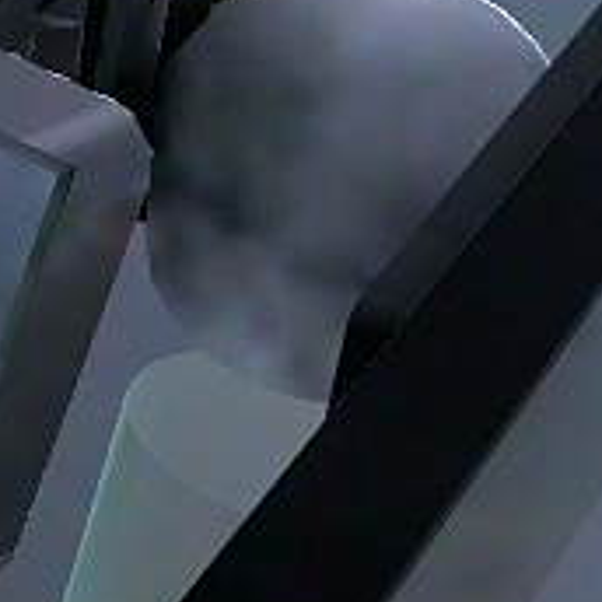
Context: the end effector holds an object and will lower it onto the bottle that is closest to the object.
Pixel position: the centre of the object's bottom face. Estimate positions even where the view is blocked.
(344, 252)
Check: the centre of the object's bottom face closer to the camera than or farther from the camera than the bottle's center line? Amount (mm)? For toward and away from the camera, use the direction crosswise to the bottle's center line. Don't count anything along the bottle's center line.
0 mm
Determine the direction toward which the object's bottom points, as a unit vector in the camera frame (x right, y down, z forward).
[-0.03, 0.58, 0.81]
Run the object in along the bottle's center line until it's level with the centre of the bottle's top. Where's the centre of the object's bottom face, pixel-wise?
(284, 436)
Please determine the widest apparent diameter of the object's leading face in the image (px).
403
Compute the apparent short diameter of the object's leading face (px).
315
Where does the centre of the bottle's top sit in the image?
(292, 441)
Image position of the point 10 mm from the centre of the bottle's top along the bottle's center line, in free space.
(336, 307)
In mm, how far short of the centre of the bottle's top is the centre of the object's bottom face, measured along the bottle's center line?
14 mm
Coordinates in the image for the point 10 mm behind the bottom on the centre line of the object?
(359, 151)
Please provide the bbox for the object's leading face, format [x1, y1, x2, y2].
[143, 96, 545, 416]
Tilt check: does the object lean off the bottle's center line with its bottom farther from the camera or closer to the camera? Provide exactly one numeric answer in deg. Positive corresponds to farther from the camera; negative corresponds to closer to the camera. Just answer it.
+26
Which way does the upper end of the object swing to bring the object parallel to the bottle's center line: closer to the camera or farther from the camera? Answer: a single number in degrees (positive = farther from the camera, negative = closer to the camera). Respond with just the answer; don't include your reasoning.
+26
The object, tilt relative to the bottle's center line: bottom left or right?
right
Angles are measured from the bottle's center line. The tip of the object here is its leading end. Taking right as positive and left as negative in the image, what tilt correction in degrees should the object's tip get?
-6°
